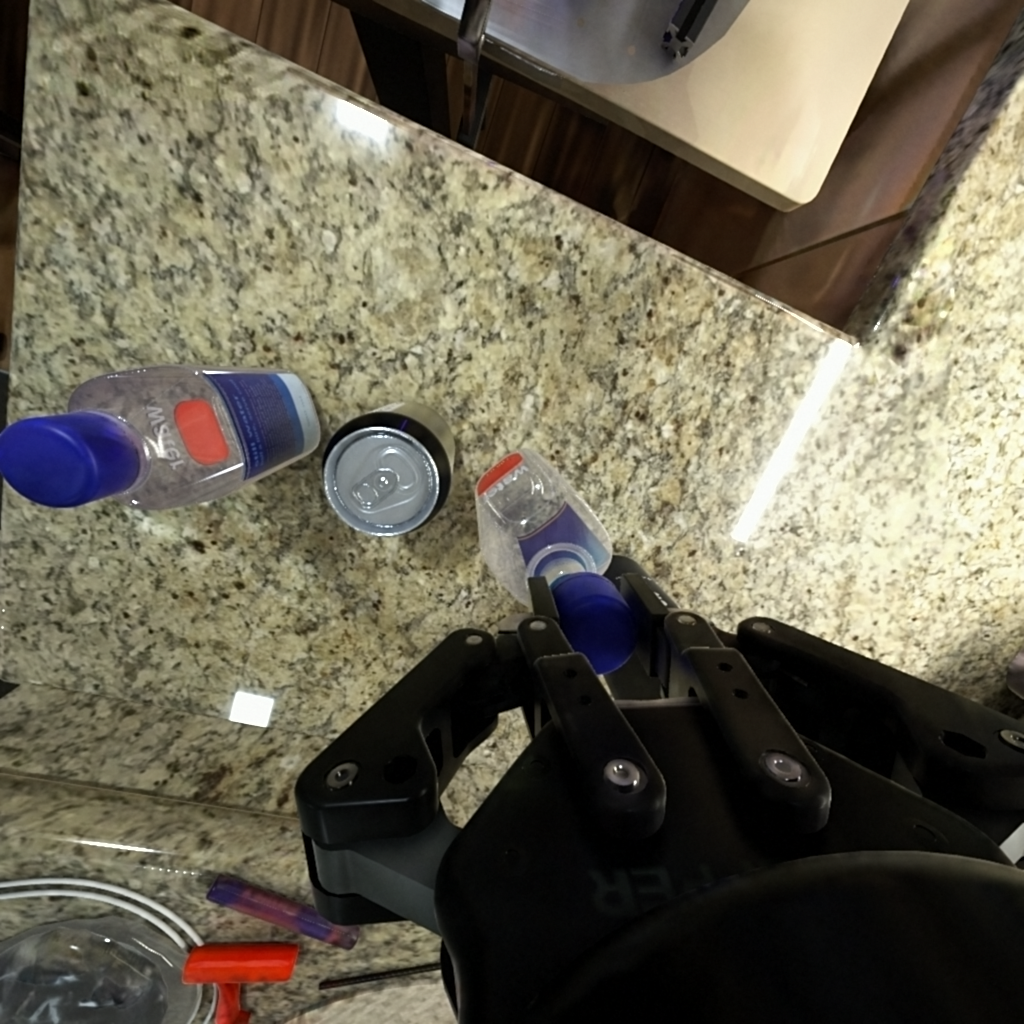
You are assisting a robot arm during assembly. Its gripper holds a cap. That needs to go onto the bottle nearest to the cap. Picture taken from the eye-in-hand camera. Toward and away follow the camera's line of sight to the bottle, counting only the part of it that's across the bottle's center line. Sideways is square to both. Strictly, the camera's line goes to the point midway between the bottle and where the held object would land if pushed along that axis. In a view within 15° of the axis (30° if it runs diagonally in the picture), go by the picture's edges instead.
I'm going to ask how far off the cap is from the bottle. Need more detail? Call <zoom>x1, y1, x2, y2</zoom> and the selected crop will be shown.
<zoom>490, 540, 650, 700</zoom>
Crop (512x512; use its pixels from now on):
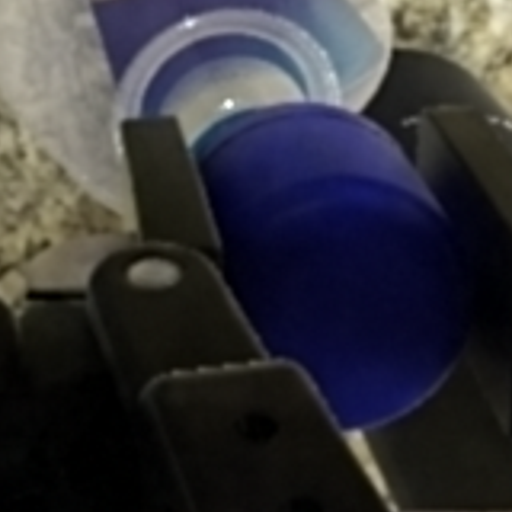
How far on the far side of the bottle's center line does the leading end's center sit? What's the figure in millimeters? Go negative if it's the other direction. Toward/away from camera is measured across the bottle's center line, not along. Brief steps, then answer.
Leading end at [295, 219], bottle at [259, 182]
Gap along the axis ≈ 11.8 mm
Pushed straight on, it lands at [271, 172]
Its miss has a component of 3.7 px nearer to the camera
Scale that way ≈ 6.76 px/mm
Offset = 3.7 / 6.76 = 0.5 mm
Answer: -0.5
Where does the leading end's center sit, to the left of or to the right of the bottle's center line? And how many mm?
2.0 mm right
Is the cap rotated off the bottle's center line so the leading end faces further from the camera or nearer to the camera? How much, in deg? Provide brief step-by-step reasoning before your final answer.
If it were straight, the cap would be seen about 34° from end-on
It's seen about 28° from end-on
Its back end leans 34 - 28 = 6° nearer to the camera, so its leading end points further from the camera
Answer: 6° further
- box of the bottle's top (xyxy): [163, 94, 353, 268]
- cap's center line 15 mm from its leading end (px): [323, 279]
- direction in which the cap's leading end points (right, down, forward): [-0.05, -0.22, 0.97]
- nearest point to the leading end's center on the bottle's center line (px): [282, 230]
